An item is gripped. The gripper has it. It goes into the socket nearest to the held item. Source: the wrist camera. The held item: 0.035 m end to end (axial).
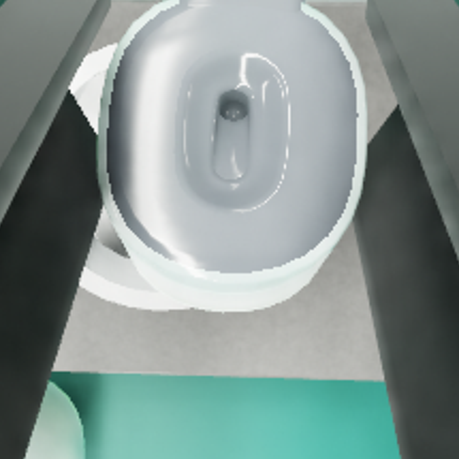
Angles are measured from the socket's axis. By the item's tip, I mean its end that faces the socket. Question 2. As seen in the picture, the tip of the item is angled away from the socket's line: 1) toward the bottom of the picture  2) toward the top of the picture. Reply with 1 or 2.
1
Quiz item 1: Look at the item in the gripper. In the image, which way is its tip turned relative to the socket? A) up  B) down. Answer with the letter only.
B
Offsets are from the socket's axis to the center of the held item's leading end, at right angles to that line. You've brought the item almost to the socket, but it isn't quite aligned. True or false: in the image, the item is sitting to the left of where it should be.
False
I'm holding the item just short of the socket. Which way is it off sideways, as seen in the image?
Right.
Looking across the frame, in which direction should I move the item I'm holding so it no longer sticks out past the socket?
To the left.
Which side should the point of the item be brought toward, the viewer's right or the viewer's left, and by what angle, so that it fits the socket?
The viewer's right, 2°
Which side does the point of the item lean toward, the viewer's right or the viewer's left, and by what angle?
The viewer's left, 2°
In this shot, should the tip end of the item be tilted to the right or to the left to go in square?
It should be tilted to the right.
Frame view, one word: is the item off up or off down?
down
